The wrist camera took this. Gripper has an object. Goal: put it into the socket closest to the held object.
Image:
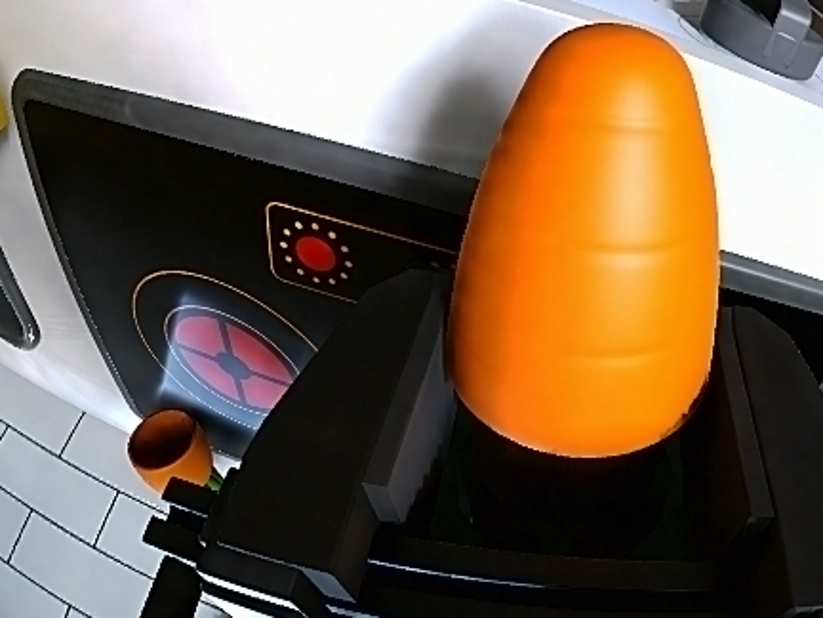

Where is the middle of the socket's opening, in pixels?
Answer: [564, 469]
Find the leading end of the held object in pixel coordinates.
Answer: [565, 446]
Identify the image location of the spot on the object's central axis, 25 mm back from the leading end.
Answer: [580, 337]
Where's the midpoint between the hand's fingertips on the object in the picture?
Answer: [577, 344]
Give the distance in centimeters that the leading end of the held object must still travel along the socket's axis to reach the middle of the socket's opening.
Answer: 0.37 cm
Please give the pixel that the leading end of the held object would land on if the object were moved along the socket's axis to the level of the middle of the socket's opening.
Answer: [565, 456]
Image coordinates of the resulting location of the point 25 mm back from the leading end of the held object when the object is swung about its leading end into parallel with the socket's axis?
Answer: [566, 352]
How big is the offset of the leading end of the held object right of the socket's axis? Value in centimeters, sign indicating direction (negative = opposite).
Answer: 0.01
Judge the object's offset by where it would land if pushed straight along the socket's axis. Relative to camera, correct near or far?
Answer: Near
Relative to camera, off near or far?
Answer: Far
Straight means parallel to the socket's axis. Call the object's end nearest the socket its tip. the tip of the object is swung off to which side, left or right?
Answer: left
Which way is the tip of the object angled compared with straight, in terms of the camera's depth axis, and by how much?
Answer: Toward the camera, 7°
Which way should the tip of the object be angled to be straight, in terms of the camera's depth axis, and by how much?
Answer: Away from the camera, 7°
